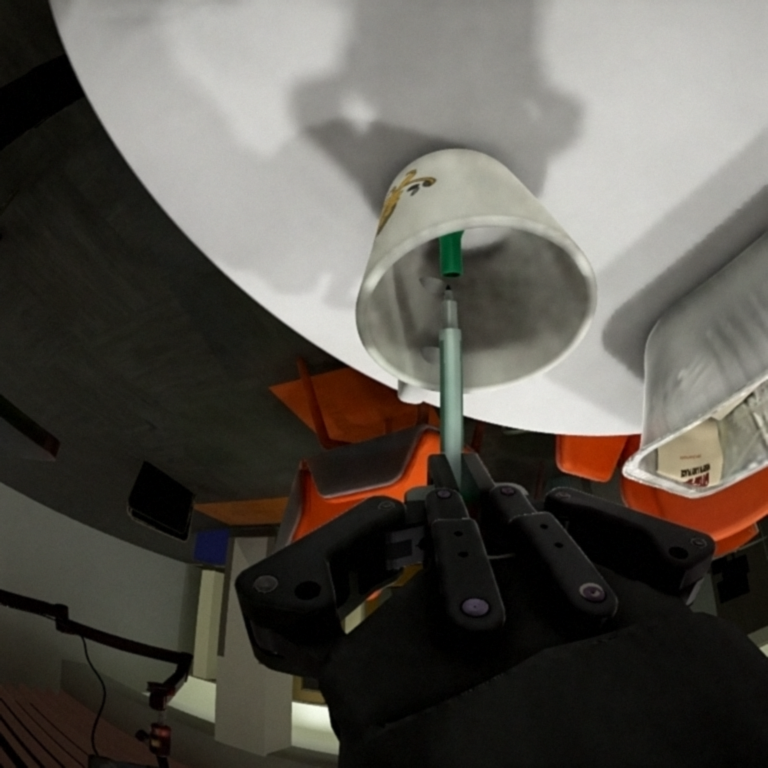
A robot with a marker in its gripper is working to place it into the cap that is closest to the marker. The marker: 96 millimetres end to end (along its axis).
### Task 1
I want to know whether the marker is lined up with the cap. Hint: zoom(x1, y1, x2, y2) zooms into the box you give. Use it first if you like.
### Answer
zoom(390, 260, 500, 370)
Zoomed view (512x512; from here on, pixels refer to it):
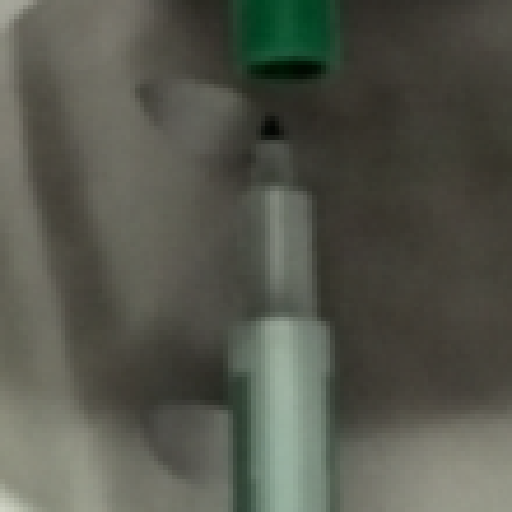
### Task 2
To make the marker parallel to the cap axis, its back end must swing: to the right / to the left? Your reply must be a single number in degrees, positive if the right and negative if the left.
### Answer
-1
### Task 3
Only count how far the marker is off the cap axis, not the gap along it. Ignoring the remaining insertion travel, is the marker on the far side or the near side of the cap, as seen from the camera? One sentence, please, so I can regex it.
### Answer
It is on the near side.
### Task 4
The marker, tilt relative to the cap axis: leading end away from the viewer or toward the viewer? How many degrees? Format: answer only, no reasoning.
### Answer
2° away
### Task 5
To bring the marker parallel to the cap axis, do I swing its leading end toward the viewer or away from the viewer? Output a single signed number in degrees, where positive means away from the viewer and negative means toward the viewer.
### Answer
-2
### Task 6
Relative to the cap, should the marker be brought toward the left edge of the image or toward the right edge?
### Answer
It should be brought toward the right edge.
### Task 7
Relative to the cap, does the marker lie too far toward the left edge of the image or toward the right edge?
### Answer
It lies too far toward the left edge.
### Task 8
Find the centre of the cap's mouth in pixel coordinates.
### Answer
(288, 69)
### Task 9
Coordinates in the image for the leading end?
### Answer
(270, 116)
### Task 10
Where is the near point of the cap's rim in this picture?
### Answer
(287, 57)
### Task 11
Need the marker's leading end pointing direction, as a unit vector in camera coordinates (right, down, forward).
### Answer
[0.00, -1.00, 0.08]
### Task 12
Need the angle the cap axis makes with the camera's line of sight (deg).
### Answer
71
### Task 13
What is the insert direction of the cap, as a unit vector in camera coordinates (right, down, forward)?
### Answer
[0.00, -1.00, 0.05]
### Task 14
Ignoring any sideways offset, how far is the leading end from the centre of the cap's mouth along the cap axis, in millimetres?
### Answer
6.0 mm
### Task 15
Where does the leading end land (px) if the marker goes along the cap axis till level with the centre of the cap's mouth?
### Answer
(268, 58)
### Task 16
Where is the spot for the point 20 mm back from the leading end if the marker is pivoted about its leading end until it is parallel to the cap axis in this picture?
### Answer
(276, 315)
